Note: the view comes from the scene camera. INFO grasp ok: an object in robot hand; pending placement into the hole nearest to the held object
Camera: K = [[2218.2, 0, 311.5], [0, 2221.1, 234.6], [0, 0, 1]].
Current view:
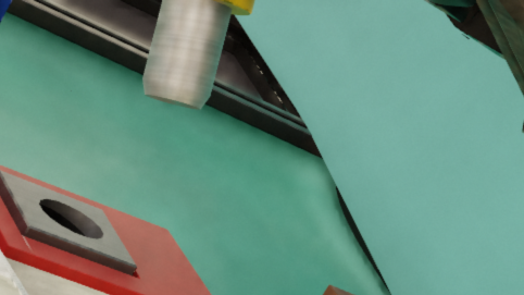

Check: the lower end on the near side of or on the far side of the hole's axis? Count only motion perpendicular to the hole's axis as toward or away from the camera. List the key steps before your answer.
Lower end at (172, 102), hole at (71, 218)
Gap along the axis ≈ 32.8 mm
Pushed straight in, it lands at (94, 237)
Its miss has a component of 5.1 px to the near side
Scale that way ≈ 1.46 px/mm
Offset = 5.1 / 1.46 = 3.5 mm
Answer: Near side
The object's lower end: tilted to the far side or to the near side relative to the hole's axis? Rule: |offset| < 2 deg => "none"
Near side
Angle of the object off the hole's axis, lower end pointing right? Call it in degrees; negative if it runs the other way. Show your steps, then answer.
Lower end at (172, 102)
20 mm back along its center line: (197, 5)
If it were straight, that would be at (221, 16)
The difference has a component of 26.6 px left
At about 5.03 px/mm, that's 26.6 / 5.03 = 5.3 mm
Its upper end leans asin(5.3 / 20) = 15° that way, so its lower end points right
Answer: 15
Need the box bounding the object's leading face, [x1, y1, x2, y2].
[141, 93, 203, 110]
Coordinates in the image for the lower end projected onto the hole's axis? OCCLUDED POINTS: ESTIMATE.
(148, 83)
